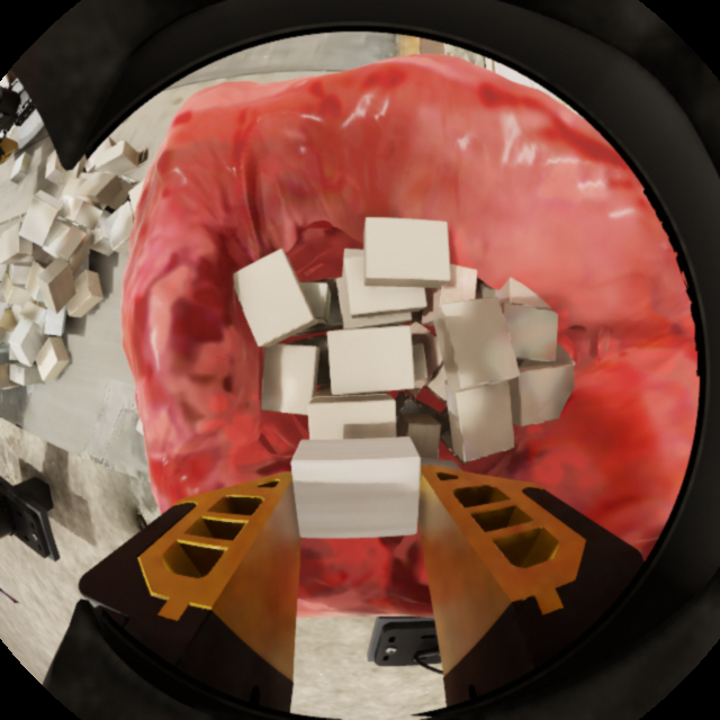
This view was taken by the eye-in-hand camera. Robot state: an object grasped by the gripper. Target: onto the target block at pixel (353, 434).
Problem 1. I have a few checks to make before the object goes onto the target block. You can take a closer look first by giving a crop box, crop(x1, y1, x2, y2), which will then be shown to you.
crop(270, 360, 470, 560)
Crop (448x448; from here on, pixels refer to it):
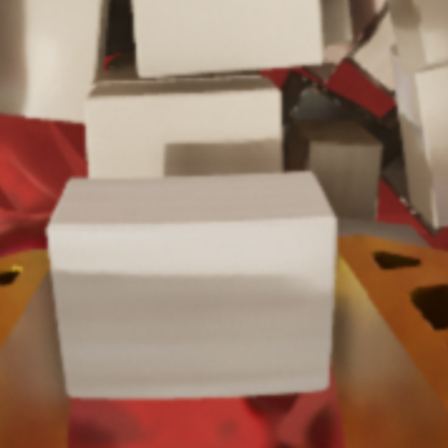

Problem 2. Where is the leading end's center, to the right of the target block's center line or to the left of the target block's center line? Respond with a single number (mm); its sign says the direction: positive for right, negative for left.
1

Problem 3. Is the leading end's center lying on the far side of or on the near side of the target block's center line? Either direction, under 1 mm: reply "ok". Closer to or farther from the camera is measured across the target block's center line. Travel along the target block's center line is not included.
Far side

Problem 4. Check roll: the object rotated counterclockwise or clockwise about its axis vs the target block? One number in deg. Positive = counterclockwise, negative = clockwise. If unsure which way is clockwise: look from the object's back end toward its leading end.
-1

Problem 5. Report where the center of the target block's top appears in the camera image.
(185, 167)

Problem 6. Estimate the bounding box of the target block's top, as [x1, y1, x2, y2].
[82, 88, 285, 240]

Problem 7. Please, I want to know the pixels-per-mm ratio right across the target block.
5.5

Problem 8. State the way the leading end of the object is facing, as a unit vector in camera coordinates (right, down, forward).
[-0.02, -0.10, 0.99]

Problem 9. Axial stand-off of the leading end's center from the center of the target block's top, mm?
25 mm

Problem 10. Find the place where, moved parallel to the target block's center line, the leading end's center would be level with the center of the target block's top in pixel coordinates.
(190, 206)
